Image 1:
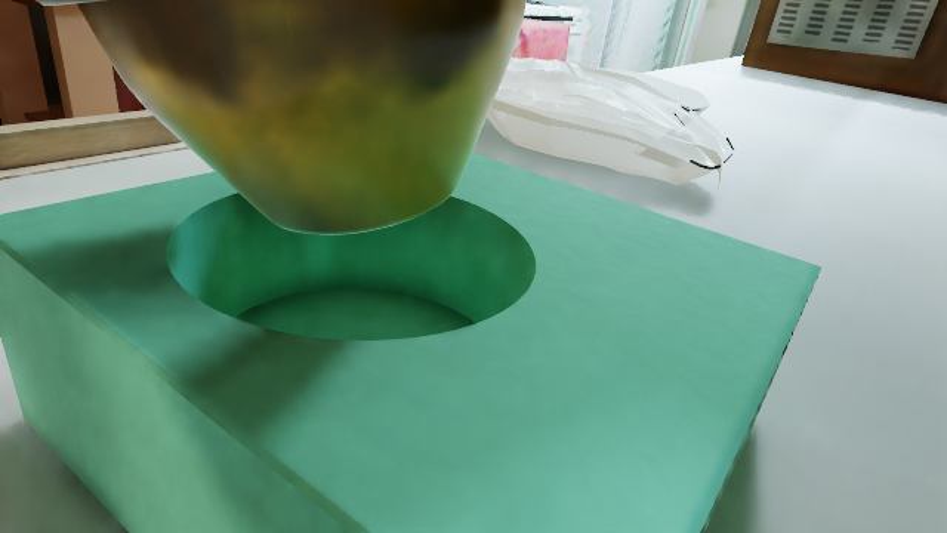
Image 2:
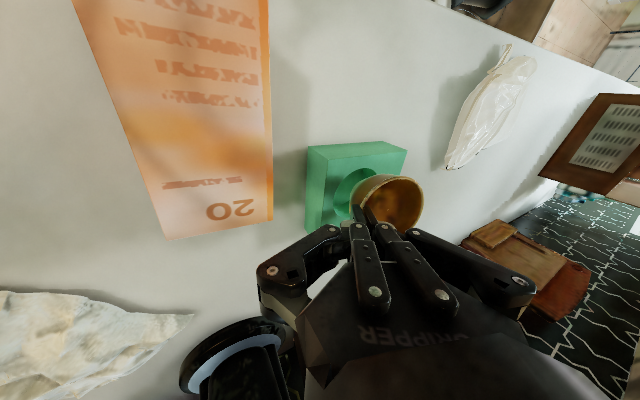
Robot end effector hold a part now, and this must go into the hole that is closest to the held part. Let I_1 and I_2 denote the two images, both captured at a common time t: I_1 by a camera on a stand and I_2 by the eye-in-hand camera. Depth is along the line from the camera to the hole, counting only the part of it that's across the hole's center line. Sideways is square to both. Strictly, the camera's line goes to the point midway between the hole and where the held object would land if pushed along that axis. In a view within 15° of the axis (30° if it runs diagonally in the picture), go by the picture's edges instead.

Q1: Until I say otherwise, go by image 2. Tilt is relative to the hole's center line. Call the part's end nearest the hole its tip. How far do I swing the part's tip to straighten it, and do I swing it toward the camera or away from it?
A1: 13°, toward the camera
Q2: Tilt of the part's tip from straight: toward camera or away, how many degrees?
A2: Away, 13°
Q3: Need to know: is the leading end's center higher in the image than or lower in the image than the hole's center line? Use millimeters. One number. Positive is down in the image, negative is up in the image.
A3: -5
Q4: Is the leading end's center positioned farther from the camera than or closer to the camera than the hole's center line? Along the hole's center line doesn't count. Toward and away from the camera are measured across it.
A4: Farther
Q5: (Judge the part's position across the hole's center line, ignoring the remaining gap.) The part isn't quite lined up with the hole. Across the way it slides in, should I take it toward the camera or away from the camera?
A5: toward
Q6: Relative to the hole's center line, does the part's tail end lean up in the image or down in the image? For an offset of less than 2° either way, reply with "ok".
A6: ok
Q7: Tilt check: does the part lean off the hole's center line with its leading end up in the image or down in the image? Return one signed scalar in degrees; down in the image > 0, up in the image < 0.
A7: 1
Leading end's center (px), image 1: [365, 195]
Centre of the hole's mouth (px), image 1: [362, 239]
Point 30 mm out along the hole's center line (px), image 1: [369, 77]
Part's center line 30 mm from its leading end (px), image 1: [329, 29]
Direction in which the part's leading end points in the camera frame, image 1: [0.11, 0.86, 0.50]
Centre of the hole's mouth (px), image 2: [356, 194]
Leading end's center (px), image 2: [363, 194]
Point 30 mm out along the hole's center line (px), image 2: [374, 207]
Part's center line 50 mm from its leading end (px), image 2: [391, 213]
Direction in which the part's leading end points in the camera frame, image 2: [-0.32, -0.39, 0.86]
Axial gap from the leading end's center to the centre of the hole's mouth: 7 mm
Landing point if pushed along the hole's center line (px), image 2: [359, 191]
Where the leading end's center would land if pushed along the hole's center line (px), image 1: [363, 228]
